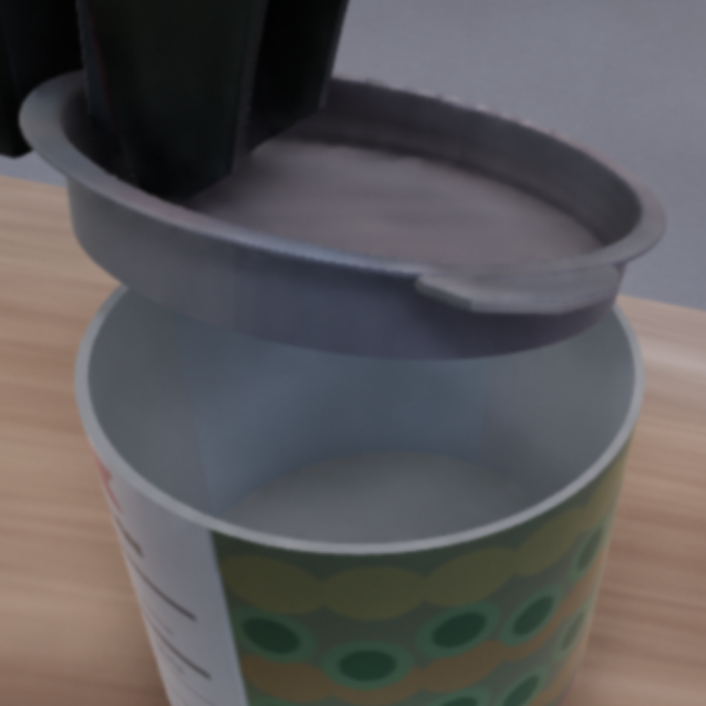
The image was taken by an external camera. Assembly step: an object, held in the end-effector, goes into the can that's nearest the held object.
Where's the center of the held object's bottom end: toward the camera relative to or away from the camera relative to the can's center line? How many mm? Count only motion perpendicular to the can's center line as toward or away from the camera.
away, 7.6 mm
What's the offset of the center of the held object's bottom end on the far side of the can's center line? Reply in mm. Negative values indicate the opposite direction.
7.6
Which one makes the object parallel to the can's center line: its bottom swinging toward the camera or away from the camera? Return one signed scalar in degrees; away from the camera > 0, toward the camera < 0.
11
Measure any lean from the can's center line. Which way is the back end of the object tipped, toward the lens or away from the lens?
Away from the lens
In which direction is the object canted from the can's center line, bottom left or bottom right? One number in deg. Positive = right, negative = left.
-6
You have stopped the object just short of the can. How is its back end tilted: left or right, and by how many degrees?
Right, 6°
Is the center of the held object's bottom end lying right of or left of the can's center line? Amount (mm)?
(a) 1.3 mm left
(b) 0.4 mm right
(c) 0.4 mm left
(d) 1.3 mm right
a
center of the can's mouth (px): (385, 344)
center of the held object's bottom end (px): (371, 236)
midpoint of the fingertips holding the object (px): (131, 117)
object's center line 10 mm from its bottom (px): (380, 153)
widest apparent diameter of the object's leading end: 551 px
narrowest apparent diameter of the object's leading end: 199 px
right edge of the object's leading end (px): (613, 268)
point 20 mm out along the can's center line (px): (383, 198)
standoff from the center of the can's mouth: 10.3 mm
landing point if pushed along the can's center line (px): (373, 305)
